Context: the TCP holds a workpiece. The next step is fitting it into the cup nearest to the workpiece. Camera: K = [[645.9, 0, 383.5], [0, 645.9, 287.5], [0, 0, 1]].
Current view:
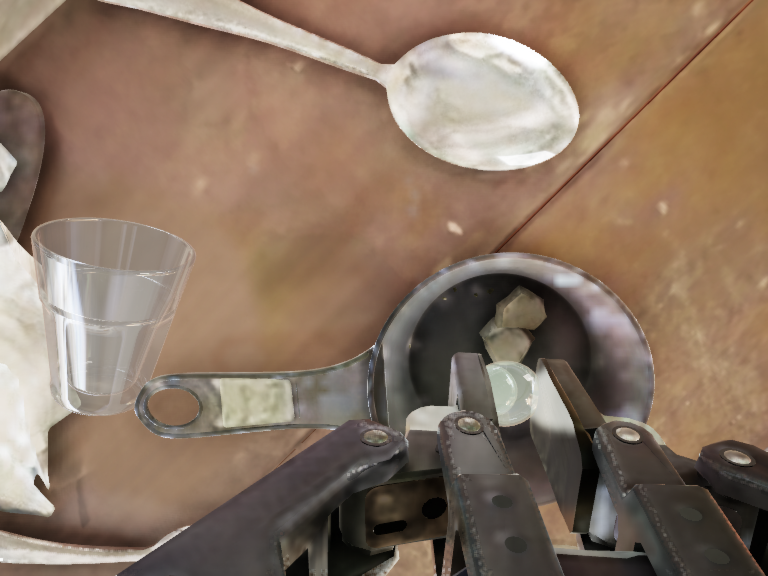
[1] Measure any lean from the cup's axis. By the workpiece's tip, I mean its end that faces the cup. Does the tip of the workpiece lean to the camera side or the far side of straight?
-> It leans to the camera side, by 19°.
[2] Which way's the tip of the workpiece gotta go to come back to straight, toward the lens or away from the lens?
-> Away
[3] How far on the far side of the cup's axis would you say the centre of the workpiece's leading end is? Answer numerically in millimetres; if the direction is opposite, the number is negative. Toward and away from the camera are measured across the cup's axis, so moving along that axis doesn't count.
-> -10.3
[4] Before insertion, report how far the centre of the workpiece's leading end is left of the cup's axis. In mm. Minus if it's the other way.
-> 1.4
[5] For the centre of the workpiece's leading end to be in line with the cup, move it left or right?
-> right
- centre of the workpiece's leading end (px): [503, 386]
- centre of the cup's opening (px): [508, 388]
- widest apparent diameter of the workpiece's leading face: 68 px
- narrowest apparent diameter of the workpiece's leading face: 56 px
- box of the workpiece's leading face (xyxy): [469, 357, 537, 413]
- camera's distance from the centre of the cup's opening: 20.9 cm
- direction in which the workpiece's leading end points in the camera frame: [0.04, -0.44, 0.90]
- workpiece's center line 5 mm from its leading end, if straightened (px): [504, 391]
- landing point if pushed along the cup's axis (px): [496, 358]
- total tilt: 19 deg
